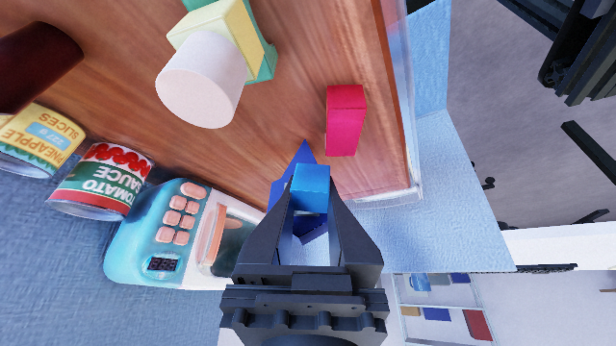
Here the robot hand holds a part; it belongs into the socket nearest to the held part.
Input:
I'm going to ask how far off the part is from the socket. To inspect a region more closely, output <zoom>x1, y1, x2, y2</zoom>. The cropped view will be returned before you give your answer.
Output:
<zoom>240, 140, 360, 260</zoom>
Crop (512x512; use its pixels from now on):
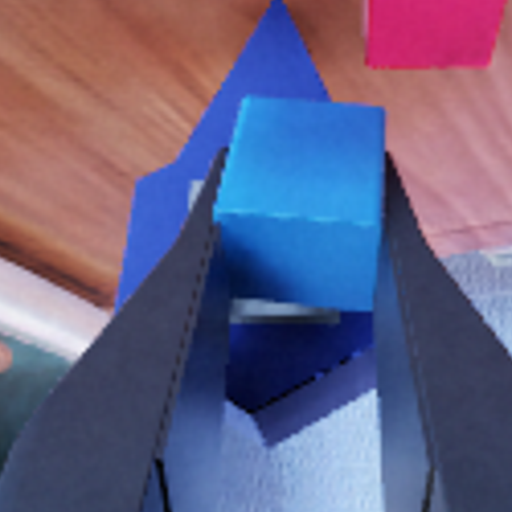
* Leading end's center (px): (307, 246)
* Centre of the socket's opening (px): (261, 248)
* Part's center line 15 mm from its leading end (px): (306, 201)
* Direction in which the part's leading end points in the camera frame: [0.02, 0.68, 0.73]
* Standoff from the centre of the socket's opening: 9.1 mm
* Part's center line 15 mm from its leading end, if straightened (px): (302, 213)
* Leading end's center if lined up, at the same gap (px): (256, 230)
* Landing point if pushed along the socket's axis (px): (309, 263)

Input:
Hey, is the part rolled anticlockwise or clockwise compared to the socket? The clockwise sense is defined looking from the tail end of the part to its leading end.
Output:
Clockwise

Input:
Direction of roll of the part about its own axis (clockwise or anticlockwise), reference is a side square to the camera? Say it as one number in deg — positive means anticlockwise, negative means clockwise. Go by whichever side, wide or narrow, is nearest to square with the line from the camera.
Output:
-7.4

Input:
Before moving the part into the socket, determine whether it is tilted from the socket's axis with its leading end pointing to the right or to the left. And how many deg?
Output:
Left, 5.4°

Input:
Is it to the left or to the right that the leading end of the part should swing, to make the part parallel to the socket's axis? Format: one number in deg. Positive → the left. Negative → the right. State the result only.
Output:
-5.4

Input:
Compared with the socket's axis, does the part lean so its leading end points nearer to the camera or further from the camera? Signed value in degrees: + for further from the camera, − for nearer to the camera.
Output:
-9.5

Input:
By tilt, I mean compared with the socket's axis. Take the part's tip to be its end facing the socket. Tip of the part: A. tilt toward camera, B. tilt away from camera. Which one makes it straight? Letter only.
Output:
B

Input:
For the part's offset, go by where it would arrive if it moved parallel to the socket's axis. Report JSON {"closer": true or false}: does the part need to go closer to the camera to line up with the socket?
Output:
{"closer": false}

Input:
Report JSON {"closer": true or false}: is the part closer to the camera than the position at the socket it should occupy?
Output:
{"closer": true}

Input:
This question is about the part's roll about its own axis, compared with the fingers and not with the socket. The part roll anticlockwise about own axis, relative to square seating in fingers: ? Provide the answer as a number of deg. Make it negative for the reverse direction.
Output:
-6.0

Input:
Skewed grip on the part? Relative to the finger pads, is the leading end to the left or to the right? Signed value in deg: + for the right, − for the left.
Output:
0.5
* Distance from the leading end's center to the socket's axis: 11.6 mm
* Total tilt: 10.9°
